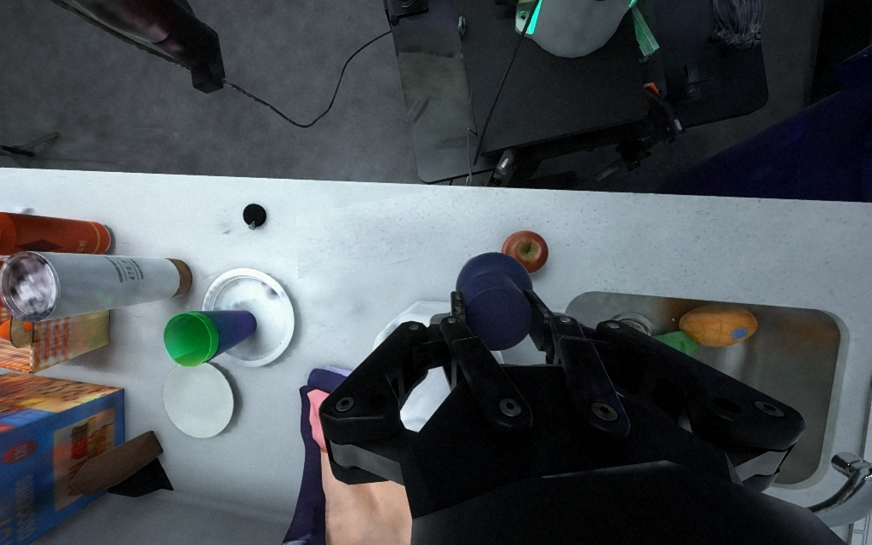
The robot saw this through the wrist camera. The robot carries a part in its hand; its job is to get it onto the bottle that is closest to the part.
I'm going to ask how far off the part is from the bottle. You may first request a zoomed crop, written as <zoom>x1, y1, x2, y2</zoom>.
<zoom>410, 230, 530, 350</zoom>
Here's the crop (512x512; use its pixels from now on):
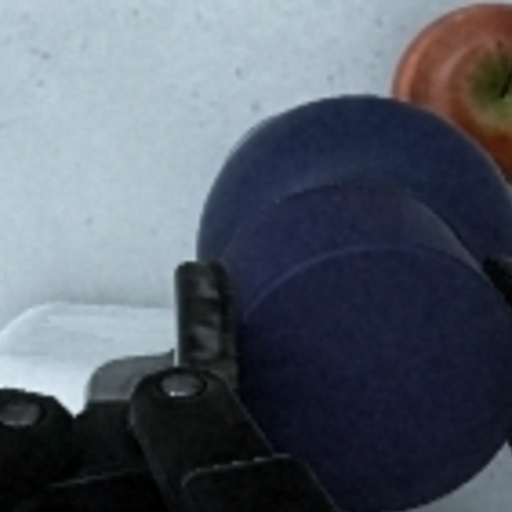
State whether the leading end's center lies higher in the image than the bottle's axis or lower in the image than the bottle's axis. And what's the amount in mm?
0.2 mm higher
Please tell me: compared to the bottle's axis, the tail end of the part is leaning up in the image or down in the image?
Down
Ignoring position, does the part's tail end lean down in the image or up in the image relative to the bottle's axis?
Down
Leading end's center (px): (339, 305)
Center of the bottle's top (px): (384, 286)
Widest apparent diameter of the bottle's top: 206 px
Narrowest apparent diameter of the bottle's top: 197 px
